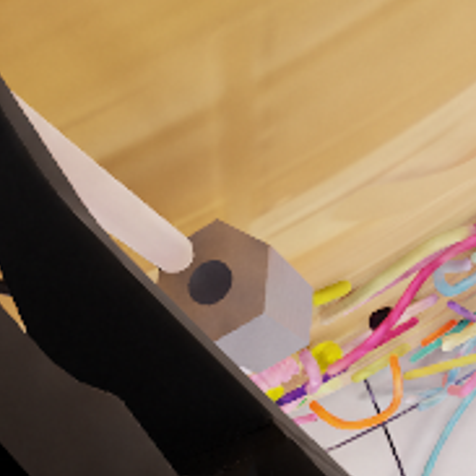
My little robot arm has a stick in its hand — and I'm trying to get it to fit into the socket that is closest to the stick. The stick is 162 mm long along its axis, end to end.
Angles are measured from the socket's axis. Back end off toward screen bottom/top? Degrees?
Toward screen top, 3°
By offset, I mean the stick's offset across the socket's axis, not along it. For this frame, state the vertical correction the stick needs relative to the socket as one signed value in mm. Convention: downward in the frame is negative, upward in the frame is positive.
-6 mm
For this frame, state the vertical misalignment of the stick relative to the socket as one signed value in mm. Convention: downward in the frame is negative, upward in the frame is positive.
+6 mm
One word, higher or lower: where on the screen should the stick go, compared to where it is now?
lower
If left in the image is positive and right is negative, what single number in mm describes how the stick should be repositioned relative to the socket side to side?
-4 mm
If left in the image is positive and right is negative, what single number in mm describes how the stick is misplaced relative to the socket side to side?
+4 mm
